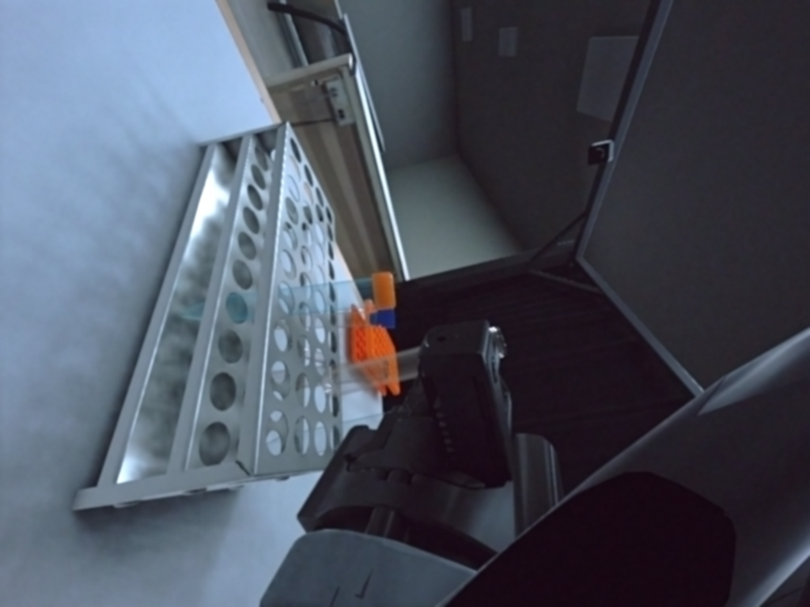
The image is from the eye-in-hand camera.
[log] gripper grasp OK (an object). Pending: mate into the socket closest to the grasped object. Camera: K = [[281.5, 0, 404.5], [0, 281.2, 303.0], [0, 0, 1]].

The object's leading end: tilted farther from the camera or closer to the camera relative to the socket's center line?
Farther

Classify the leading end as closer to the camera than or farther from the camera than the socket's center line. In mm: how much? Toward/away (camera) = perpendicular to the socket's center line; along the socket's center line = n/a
Farther, 1.7 mm
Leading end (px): x=323, y=385
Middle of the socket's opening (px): x=303, y=389
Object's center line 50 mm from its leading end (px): x=409, y=364
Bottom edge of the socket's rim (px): x=305, y=407
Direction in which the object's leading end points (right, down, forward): [-0.96, 0.27, 0.13]
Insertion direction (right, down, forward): [-0.98, 0.20, 0.07]
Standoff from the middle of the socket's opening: 10.7 mm
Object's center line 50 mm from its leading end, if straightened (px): x=411, y=369
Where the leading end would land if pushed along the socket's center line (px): x=304, y=389
